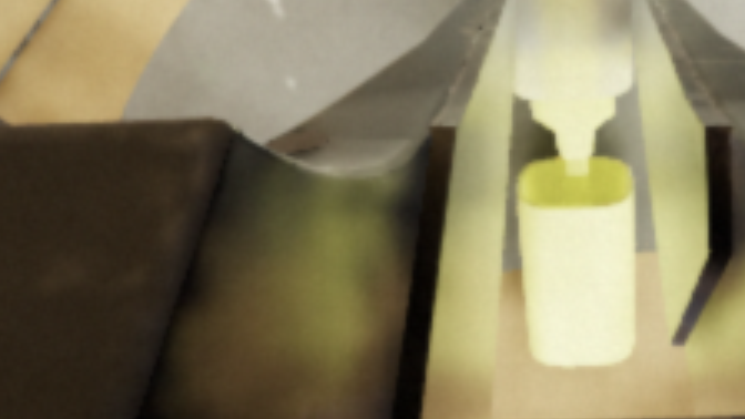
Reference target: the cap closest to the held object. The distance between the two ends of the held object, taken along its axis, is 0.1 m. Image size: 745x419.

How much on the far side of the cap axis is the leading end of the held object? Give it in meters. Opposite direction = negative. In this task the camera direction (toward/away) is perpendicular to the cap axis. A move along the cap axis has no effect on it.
0.0001
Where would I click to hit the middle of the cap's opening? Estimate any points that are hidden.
(574, 181)
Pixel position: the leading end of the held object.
(577, 173)
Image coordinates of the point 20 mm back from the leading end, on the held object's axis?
(572, 89)
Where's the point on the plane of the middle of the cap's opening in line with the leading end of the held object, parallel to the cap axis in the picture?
(577, 181)
